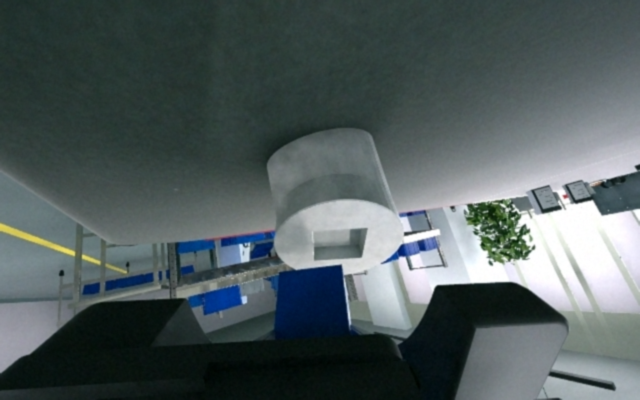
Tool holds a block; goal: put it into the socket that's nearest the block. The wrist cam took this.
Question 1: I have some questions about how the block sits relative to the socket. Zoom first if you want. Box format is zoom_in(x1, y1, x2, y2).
zoom_in(220, 200, 410, 390)
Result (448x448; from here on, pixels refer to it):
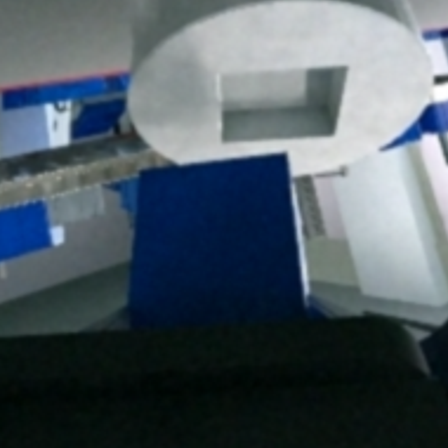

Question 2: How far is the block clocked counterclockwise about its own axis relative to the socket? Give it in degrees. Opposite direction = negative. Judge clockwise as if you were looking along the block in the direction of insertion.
8

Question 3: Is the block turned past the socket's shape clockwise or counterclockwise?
counterclockwise

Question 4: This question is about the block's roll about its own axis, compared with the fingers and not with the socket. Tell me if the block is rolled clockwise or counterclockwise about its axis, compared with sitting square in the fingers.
counterclockwise

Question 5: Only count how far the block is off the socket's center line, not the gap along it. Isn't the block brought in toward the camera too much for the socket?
Yes

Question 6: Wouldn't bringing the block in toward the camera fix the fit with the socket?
No

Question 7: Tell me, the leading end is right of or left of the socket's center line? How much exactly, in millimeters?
left, 21.6 mm

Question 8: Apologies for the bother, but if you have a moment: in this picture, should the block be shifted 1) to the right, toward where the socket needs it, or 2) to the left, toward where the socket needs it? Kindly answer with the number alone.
1

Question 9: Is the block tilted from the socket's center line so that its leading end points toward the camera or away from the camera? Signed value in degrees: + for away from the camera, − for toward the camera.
-1

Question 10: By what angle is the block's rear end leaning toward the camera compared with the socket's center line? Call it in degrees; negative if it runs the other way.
-1

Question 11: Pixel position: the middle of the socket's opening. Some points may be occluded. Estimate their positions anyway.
(280, 107)

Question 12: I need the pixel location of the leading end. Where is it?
(225, 193)

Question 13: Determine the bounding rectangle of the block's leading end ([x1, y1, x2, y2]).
[138, 151, 299, 227]

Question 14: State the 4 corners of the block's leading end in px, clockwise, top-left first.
(138, 169), (287, 151), (299, 213), (174, 227)

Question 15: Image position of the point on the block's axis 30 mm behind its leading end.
(228, 295)

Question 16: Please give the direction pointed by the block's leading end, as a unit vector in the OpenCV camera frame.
[-0.04, -0.71, 0.70]

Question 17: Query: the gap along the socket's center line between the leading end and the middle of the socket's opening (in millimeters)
32.9 mm

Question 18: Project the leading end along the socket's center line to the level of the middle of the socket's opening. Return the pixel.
(221, 106)

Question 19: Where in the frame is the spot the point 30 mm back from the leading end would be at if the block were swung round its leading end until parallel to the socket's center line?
(229, 295)

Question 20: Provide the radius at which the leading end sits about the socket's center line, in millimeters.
21.9 mm

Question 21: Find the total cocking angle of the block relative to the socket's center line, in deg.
1 degree
